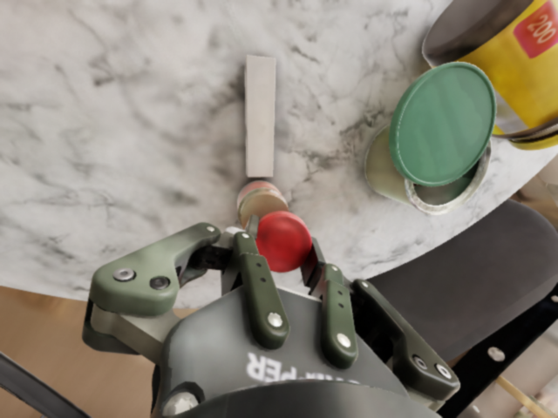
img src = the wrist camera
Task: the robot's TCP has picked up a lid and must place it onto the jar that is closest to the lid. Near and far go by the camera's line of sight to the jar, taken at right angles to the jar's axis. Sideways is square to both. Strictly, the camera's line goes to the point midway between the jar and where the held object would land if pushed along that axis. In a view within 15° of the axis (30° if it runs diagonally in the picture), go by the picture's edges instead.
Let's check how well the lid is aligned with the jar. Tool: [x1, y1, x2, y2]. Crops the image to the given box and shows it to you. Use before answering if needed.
[200, 150, 340, 290]
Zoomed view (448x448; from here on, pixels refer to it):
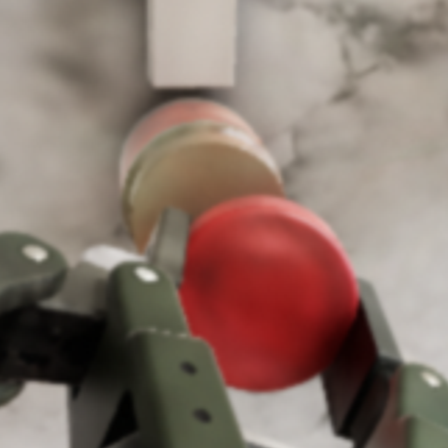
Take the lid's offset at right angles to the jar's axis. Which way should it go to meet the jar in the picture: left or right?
Left
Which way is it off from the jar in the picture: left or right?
Right
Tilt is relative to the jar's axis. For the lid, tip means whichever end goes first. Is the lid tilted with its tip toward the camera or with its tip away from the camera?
It's tilted 10° with its tip away from the camera.
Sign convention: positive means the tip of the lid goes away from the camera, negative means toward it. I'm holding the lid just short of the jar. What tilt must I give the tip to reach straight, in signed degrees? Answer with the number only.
-10
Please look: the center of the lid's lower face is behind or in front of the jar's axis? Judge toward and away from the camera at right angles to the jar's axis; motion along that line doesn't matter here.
Behind
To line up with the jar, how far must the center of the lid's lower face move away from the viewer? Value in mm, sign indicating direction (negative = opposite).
-13.3
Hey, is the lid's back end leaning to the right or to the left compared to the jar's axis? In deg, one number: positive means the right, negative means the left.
-5
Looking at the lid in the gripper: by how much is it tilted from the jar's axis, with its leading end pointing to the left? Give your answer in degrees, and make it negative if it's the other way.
-5
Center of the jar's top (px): [211, 220]
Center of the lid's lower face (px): [259, 285]
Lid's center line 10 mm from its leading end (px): [263, 300]
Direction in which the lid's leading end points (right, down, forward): [-0.07, -0.20, 0.98]
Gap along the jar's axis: 17.4 mm
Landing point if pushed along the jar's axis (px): [244, 256]
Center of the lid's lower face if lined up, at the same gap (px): [222, 247]
